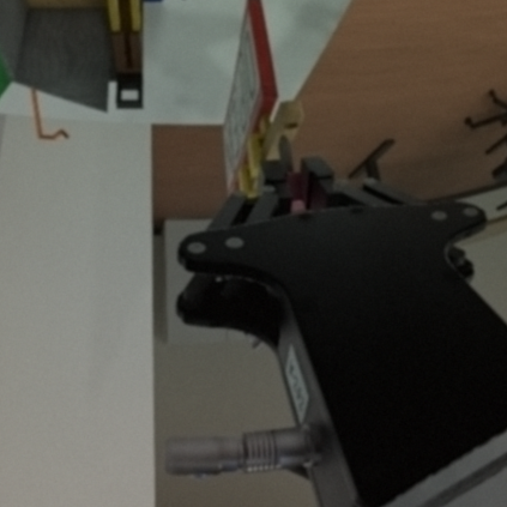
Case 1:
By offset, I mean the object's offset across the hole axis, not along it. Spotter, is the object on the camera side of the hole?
Yes
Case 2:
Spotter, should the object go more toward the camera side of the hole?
No
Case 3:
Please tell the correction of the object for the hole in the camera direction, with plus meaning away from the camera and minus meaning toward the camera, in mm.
+2.0 mm
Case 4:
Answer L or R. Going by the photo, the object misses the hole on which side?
L
